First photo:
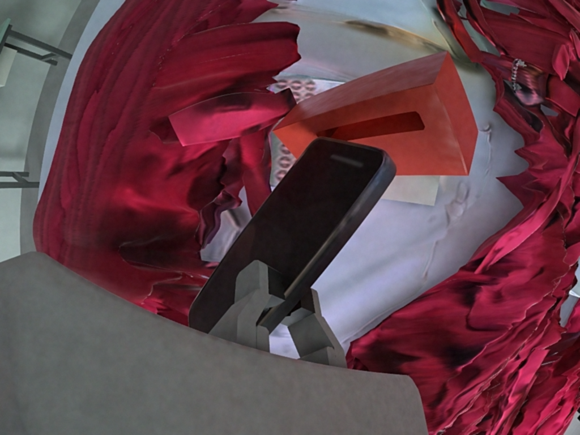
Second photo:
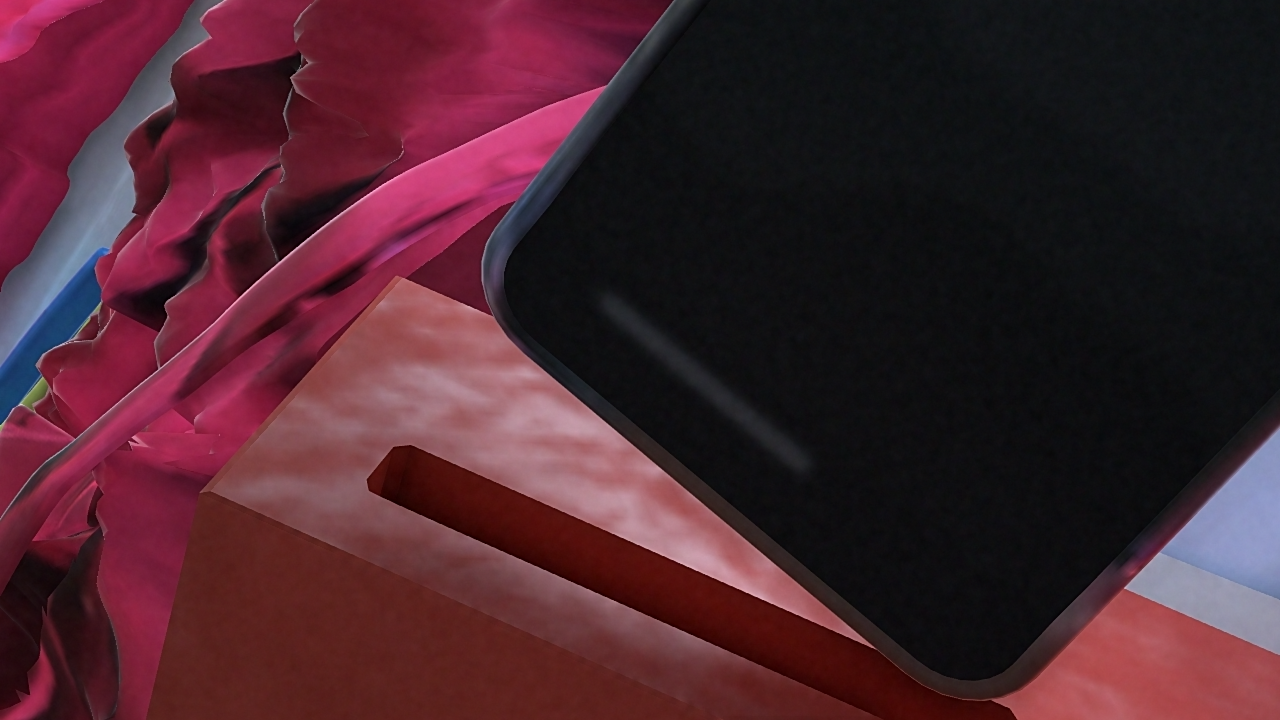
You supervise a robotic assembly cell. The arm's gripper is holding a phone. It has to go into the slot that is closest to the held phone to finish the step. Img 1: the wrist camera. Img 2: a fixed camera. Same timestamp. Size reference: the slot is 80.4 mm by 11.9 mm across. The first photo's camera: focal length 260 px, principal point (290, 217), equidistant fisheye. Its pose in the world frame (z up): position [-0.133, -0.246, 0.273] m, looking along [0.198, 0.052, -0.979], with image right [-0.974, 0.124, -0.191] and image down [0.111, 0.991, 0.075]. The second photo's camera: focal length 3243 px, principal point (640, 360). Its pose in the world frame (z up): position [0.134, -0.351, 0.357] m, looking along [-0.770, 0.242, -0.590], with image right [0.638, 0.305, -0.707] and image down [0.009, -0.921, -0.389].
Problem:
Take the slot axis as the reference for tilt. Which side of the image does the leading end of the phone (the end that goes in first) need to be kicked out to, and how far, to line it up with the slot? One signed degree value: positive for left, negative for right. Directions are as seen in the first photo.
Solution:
2°
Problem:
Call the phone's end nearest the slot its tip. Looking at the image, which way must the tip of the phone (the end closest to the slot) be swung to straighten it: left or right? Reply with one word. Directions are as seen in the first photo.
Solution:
left
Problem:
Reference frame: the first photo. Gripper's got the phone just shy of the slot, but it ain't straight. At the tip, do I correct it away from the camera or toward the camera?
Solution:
Away
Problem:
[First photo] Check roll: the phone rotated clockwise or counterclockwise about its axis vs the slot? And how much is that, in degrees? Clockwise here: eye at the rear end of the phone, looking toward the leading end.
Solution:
0°
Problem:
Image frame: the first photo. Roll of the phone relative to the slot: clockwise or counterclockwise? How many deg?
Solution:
0°
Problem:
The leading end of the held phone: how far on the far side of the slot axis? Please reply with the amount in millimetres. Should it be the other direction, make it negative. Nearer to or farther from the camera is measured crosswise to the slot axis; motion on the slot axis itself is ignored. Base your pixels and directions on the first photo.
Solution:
-0.2
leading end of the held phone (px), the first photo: (352, 145)
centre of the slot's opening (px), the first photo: (362, 129)
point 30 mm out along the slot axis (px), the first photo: (339, 164)
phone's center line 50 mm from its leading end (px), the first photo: (298, 215)
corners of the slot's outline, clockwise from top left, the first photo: (314, 132), (417, 110), (426, 129), (323, 145)
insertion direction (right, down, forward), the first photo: [0.56, -0.78, 0.29]
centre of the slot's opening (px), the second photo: (690, 600)
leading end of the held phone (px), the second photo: (721, 504)
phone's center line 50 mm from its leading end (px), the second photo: (1000, 189)
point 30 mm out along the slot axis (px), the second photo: (762, 395)
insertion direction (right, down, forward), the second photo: [-0.26, 0.80, 0.54]
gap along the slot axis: 14.4 mm
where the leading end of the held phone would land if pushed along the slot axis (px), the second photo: (688, 600)
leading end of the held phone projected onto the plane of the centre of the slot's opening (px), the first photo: (362, 129)
